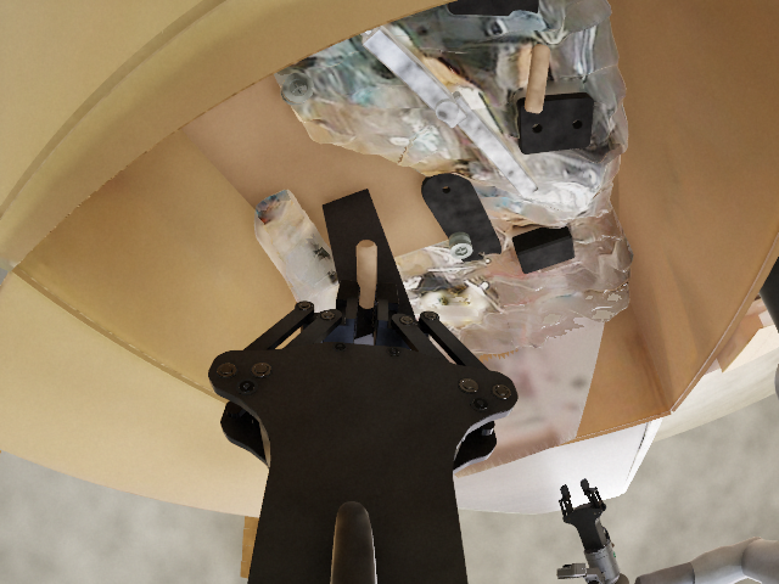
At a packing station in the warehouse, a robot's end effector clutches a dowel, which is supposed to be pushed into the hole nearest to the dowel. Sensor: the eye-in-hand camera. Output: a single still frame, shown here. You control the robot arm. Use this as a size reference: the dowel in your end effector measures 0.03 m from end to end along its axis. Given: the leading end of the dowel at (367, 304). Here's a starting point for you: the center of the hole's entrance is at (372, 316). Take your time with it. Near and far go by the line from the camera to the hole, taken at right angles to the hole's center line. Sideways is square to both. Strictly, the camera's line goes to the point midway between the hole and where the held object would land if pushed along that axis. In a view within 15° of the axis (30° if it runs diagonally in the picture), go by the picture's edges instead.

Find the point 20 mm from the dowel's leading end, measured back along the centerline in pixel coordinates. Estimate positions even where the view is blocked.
(366, 265)

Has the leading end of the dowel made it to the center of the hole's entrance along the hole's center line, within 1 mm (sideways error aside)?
No

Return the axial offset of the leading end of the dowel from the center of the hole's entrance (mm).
9.0

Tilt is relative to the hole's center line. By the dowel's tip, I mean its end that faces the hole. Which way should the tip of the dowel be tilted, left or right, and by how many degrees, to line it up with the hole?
Right, 19 degrees

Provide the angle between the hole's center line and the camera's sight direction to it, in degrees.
36

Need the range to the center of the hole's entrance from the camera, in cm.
17.6 cm

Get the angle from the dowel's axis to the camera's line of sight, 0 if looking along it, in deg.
51

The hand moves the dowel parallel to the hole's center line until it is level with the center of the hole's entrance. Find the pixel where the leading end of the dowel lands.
(372, 315)

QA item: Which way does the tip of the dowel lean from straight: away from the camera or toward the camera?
The tip leans 10° toward the camera.
